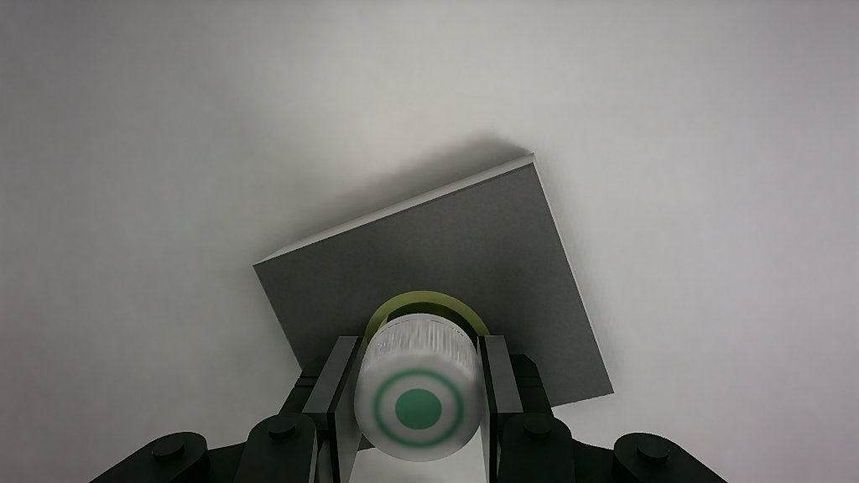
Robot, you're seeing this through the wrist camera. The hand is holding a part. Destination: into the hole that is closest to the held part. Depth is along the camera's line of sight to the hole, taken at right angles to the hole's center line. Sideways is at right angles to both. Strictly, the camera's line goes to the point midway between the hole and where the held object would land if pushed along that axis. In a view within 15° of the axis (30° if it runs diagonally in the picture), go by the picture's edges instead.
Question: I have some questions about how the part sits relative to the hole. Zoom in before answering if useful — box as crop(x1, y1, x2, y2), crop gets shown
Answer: crop(320, 190, 580, 450)
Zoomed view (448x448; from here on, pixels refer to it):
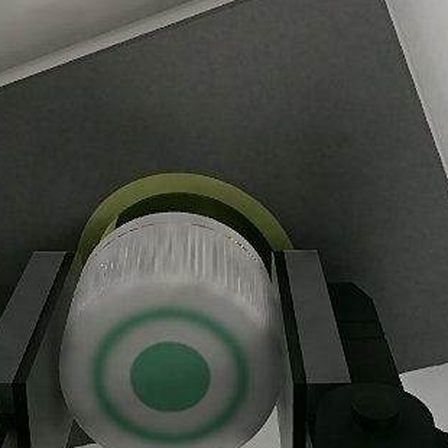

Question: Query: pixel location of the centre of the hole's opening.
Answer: (186, 282)

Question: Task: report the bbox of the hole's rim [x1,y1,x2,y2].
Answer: [94, 192, 281, 367]

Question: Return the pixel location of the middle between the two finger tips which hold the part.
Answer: (175, 327)

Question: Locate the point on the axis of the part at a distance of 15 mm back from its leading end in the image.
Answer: (171, 357)

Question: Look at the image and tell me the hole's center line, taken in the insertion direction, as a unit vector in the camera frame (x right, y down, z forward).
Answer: [0.20, -0.26, 0.95]

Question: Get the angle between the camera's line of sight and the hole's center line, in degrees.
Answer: 30°

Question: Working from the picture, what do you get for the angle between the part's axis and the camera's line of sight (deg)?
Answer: 30°

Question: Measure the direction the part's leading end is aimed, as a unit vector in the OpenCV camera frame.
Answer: [0.02, -0.29, 0.96]

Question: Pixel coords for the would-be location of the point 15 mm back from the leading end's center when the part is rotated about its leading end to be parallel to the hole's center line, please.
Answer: (151, 353)

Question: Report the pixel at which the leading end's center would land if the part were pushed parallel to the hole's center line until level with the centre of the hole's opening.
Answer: (191, 264)

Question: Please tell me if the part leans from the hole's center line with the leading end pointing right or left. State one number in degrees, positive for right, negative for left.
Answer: -10

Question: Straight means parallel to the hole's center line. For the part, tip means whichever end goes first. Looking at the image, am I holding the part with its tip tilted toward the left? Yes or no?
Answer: Yes

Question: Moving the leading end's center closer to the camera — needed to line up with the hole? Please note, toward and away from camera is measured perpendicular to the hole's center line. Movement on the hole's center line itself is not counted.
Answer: no

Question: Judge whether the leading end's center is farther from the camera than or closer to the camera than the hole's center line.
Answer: closer
